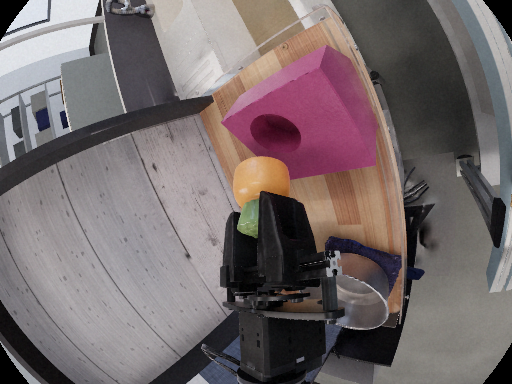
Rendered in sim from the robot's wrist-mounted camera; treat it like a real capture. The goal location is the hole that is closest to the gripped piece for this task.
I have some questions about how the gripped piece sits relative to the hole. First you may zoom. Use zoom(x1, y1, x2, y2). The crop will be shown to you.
zoom(200, 100, 340, 240)
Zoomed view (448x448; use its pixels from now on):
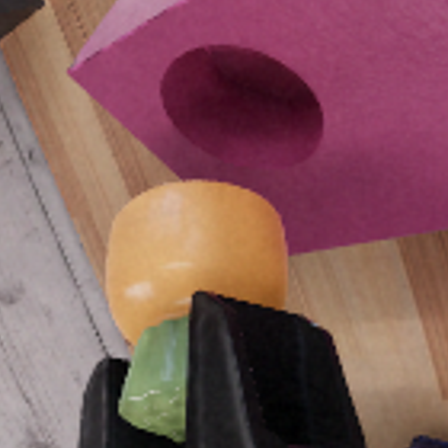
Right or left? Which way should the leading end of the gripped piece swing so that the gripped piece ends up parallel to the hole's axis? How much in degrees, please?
Right, 20.6°
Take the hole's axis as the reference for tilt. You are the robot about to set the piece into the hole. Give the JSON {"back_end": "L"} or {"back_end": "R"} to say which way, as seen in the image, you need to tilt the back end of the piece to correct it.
{"back_end": "L"}
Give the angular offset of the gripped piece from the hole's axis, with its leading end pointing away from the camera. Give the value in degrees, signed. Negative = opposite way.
5.2
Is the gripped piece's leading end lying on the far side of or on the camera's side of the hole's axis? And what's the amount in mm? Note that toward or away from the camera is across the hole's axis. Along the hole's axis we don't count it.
Far side, 9.2 mm
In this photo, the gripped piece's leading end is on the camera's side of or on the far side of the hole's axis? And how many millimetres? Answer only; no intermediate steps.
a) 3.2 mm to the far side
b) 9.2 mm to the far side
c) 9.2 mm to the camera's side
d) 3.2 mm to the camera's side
b
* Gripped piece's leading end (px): (196, 230)
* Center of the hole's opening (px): (239, 111)
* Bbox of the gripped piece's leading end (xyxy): [110, 178, 282, 273]
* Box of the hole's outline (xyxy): [160, 44, 323, 169]
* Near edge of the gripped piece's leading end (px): (216, 178)
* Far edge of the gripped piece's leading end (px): (179, 272)
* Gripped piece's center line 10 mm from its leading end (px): (197, 270)
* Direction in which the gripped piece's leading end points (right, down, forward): [-0.01, -0.89, 0.46]
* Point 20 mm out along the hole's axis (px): (211, 176)
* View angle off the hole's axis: 48.3°
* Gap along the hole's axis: 28.4 mm
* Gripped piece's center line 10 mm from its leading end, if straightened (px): (179, 268)
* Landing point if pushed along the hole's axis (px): (236, 137)
